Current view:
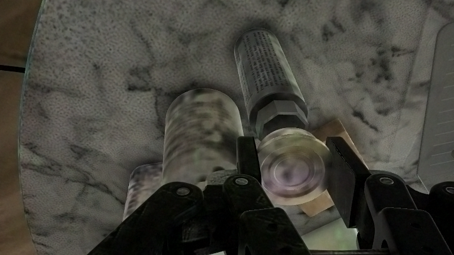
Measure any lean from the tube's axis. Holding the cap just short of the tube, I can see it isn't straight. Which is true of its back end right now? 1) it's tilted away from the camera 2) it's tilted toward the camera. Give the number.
2
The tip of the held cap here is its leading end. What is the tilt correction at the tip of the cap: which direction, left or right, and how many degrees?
Left, 3°
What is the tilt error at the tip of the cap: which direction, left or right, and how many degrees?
Right, 3°
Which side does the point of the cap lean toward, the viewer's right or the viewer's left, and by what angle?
The viewer's right, 3°
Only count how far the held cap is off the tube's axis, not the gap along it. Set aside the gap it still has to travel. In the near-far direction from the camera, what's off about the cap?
It's too far from the camera.
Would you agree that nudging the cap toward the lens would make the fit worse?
No
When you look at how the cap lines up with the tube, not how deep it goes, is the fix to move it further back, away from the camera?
No
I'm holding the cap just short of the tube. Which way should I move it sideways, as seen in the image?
Right.
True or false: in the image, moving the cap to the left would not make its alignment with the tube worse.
False
